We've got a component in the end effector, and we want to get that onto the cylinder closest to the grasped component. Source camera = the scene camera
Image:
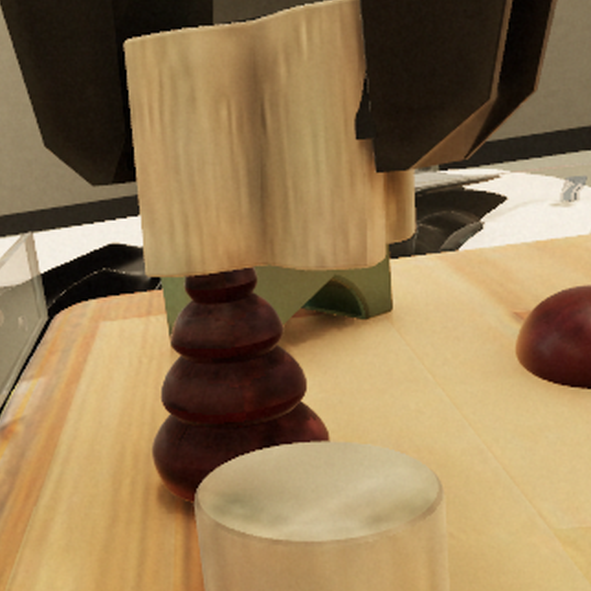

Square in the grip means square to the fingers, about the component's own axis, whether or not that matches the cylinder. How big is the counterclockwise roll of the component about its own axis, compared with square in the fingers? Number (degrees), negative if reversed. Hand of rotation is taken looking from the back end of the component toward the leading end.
7
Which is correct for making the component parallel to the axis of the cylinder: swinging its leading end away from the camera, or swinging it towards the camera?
Away
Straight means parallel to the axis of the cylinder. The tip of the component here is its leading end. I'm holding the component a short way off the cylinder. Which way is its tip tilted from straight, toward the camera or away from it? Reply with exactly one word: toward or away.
toward
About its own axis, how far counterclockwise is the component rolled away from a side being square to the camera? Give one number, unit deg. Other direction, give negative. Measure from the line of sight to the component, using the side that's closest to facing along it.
-16
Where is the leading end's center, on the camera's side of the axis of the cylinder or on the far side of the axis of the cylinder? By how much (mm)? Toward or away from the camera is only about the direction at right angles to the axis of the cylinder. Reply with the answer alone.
1.4 mm to the camera's side
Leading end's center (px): (285, 254)
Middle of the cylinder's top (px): (313, 484)
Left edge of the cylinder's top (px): (192, 490)
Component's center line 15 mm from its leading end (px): (276, 116)
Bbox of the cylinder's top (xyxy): [193, 439, 443, 541]
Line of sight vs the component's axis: 82°
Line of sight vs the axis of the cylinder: 65°
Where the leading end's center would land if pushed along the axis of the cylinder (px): (306, 489)
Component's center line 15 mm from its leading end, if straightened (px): (272, 117)
